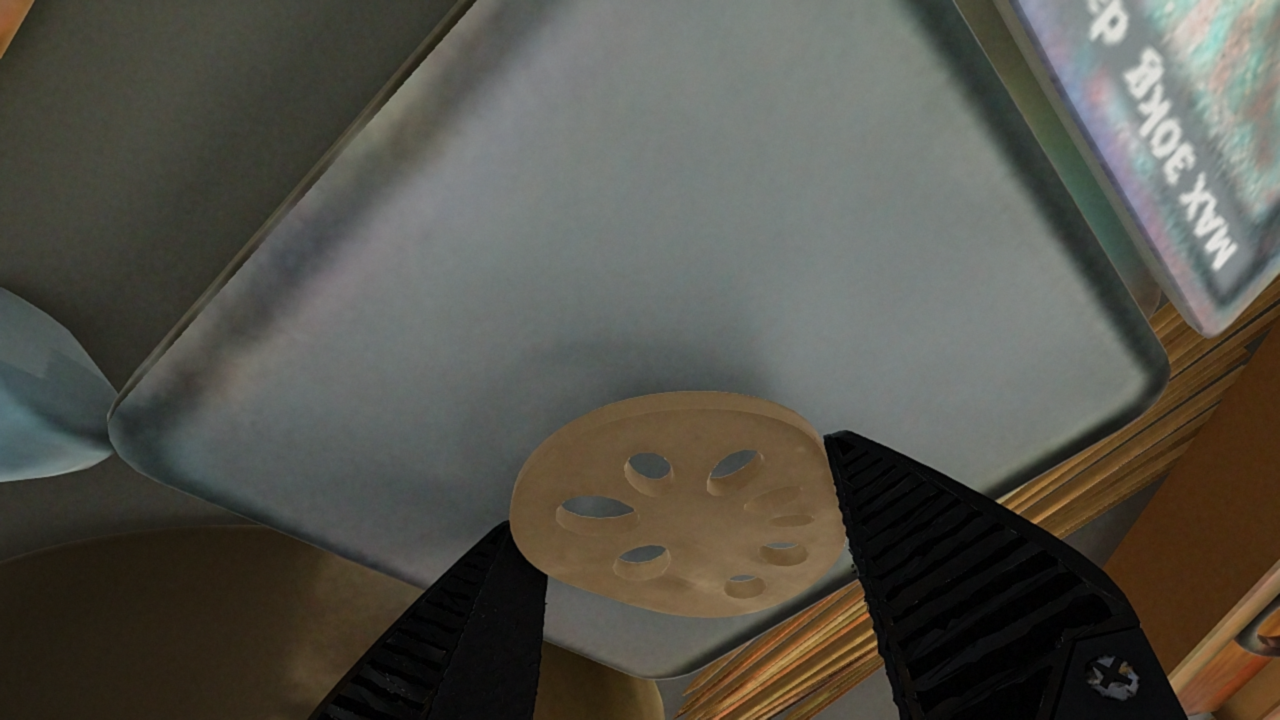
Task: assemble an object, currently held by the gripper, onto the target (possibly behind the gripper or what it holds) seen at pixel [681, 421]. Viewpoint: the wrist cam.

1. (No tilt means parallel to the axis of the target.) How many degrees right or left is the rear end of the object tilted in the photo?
6° left.
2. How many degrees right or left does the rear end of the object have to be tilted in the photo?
6° right.
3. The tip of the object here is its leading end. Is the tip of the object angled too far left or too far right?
Too far right
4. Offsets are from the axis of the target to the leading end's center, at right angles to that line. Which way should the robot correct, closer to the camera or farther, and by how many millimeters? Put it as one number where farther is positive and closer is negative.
-9 mm
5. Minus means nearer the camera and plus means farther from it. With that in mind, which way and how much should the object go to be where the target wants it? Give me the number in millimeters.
-9 mm
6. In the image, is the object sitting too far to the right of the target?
No
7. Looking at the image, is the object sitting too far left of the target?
Yes
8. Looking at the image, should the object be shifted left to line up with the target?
No
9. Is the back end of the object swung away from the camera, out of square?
Yes
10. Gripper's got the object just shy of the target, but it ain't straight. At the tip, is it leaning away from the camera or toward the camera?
Toward
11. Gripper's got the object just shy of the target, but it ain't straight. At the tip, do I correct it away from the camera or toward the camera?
Away
